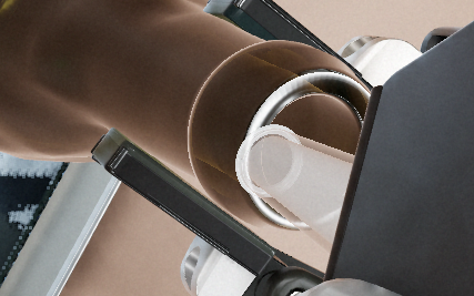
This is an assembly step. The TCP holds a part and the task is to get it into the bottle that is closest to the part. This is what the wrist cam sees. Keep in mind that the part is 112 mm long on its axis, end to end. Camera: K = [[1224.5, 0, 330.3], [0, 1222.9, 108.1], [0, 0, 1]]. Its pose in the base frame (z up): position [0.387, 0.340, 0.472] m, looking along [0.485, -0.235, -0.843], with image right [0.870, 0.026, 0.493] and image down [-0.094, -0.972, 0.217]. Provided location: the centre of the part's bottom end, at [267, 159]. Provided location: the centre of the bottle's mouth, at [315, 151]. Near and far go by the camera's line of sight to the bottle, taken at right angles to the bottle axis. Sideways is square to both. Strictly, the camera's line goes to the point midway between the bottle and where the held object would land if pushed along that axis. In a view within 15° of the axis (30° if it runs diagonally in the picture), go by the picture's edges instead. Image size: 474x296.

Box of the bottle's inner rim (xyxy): [262, 93, 366, 208]
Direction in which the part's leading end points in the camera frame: [-0.50, -0.23, 0.83]
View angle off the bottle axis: 32.8°
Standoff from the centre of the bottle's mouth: 0.21 cm
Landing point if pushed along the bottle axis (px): [261, 156]
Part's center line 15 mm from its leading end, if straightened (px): [311, 184]
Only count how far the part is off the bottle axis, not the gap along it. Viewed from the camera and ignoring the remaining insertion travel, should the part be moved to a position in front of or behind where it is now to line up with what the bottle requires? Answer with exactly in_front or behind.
behind
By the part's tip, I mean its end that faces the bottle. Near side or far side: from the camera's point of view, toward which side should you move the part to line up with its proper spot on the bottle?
Far side
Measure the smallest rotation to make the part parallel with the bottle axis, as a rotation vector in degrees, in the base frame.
[-1, -1, 0]
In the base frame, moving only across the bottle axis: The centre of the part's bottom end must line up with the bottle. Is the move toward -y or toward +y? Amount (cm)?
0.03 cm -y
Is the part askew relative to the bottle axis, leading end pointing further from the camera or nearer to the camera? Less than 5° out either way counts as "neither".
neither
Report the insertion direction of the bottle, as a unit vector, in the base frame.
[0.00, 0.00, -1.00]
